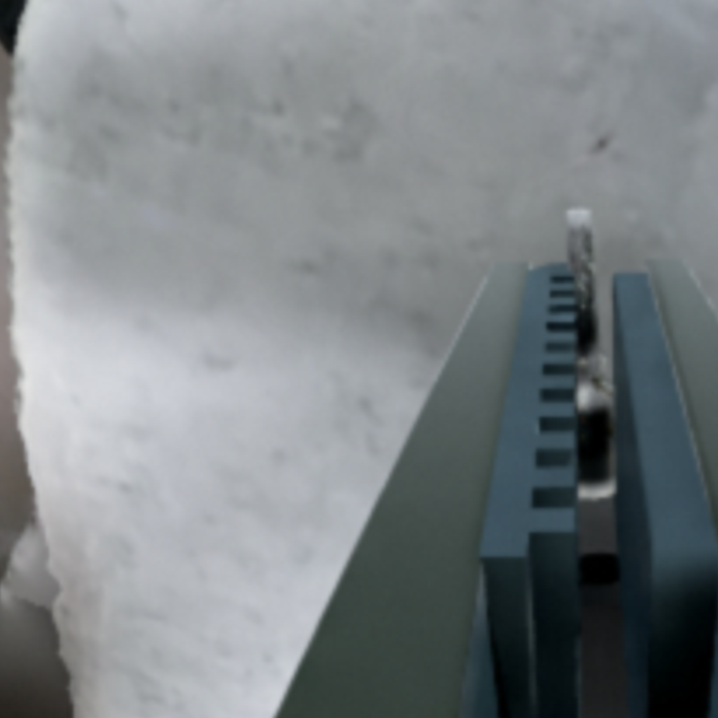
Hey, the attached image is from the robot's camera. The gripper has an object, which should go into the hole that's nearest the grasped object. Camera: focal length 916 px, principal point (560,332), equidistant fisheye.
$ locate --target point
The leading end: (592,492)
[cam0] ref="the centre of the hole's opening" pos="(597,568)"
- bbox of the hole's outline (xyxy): [563, 552, 631, 585]
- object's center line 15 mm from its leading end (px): (585,341)
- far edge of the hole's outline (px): (597,552)
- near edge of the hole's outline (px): (598,585)
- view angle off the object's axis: 62°
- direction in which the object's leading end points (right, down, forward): [0.05, 0.95, 0.30]
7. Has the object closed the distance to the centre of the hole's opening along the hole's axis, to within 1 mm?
no
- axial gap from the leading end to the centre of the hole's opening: 7.3 mm
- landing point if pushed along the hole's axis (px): (595,559)
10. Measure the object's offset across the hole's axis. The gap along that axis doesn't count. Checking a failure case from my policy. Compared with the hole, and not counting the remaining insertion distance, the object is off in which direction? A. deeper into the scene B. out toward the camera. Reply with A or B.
A
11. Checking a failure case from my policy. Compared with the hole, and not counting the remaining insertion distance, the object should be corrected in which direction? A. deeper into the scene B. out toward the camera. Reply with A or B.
B
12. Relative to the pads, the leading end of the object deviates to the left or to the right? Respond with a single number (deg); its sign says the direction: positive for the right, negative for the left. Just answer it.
2
